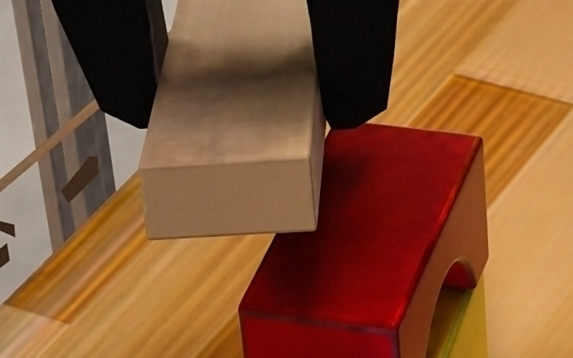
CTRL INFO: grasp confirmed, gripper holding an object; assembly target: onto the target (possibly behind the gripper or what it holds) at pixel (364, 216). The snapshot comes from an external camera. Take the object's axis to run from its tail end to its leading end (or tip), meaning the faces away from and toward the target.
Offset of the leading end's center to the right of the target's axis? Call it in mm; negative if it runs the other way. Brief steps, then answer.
Leading end at (247, 135), target at (364, 216)
Gap along the axis ≈ 11.7 mm
Pushed straight on, it lands at (253, 187)
Its miss has a component of 107.7 px to the left
Scale that way ≈ 5.43 px/mm
Offset = 107.7 / 5.43 = 19.8 mm
Answer: -19.8
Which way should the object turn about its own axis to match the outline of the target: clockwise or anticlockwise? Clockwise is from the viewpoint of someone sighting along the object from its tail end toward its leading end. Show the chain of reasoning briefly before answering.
Across its leading end, its midline runs from (168, 140) to (326, 130)
Matched to the target, that would run from (173, 131) to (322, 139)
So it's rolled about 16° anticlockwise
Answer: clockwise
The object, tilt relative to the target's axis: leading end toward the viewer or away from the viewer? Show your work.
Leading end at (247, 135)
10 mm back along its center line: (242, 84)
If it were straight, that would be at (242, 90)
The difference has a component of 6.4 px away from the viewer
At about 3.05 px/mm, that's 6.4 / 3.05 = 2.1 mm
Its tail end leans asin(2.1 / 10) = 12° that way, so its leading end points toward the viewer
Answer: toward
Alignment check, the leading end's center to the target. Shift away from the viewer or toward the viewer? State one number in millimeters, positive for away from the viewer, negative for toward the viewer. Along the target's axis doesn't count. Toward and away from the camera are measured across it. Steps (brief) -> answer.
Leading end at (247, 135), target at (364, 216)
Gap along the axis ≈ 11.7 mm
Pushed straight on, it lands at (253, 187)
Its miss has a component of 39.8 px away from the viewer
Scale that way ≈ 3.18 px/mm
Offset = 39.8 / 3.18 = 12.5 mm
Answer: -12.5
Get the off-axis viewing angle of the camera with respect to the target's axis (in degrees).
54°
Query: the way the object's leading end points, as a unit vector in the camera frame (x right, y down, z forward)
[0.07, 0.91, 0.42]
